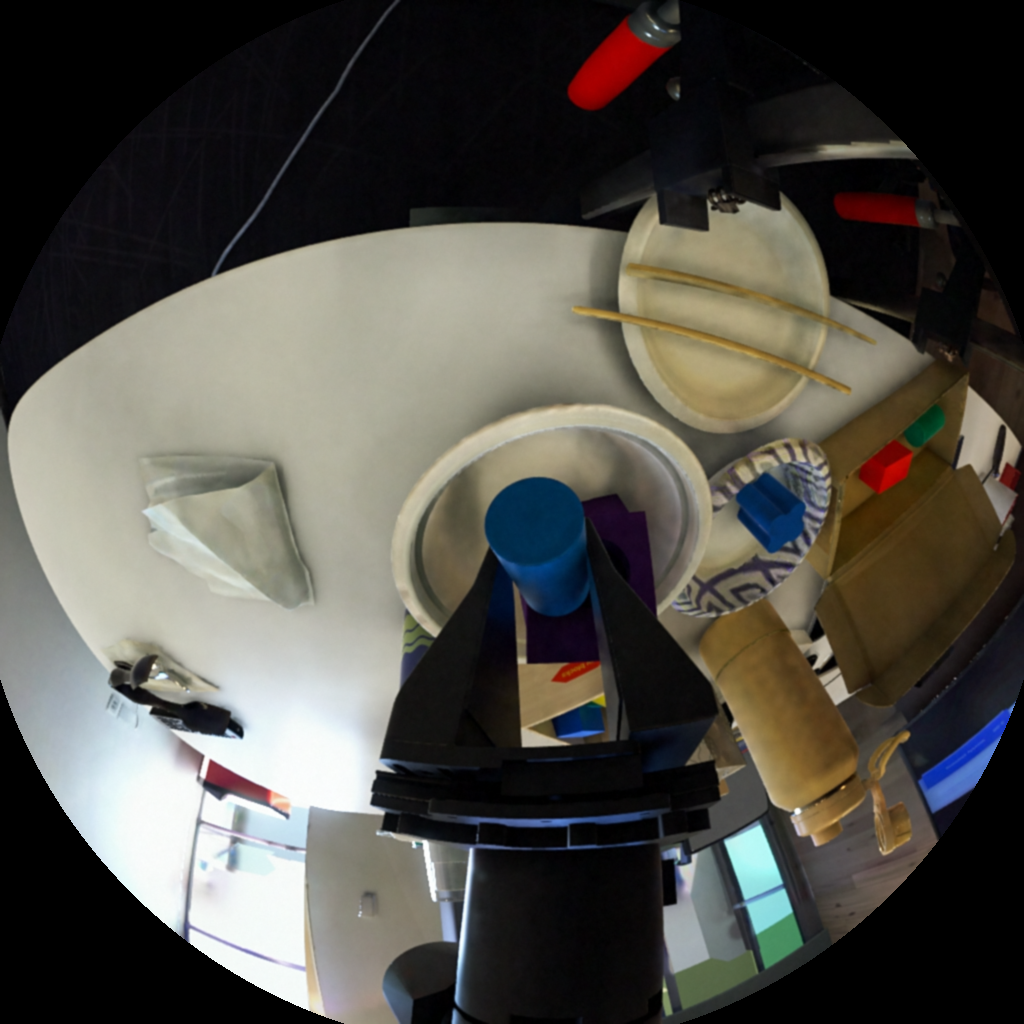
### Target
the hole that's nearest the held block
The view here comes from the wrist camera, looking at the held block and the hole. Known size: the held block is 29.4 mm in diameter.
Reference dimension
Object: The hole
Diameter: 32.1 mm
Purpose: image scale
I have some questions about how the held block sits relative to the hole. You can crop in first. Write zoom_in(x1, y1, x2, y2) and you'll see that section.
zoom_in(460, 430, 700, 670)
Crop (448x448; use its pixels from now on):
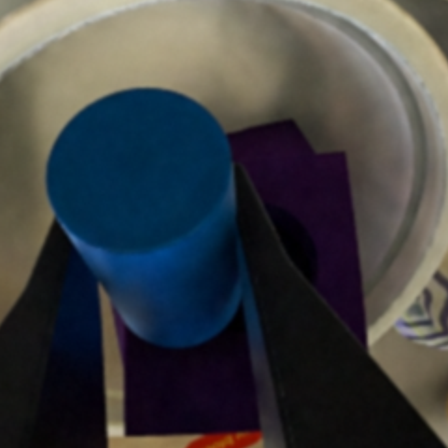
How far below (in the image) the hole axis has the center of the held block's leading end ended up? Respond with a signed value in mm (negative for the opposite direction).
4.7
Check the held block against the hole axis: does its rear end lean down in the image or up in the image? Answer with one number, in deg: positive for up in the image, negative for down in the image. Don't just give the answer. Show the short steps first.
Leading end at (178, 286)
50 mm back along its center line: (145, 190)
If it were straight, that would be at (155, 222)
The difference has a component of 33.6 px up in the image
At about 5.78 px/mm, that's 33.6 / 5.78 = 5.8 mm
Its rear end leans asin(5.8 / 50) = 7° that way, so its leading end points down in the image
Answer: 7
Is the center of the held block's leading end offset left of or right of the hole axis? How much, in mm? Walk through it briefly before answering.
Leading end at (178, 286), hole at (251, 265)
Gap along the axis ≈ 3.4 mm
Pushed straight in, it lands at (179, 289)
Its miss has a component of 72.7 px left
Scale that way ≈ 4.25 px/mm
Offset = 72.7 / 4.25 = 17.1 mm
Answer: left, 17.1 mm
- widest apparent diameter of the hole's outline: 135 px
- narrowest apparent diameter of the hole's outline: 131 px
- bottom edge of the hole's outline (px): (255, 333)
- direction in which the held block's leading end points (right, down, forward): [0.21, 0.49, 0.84]
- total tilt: 7°
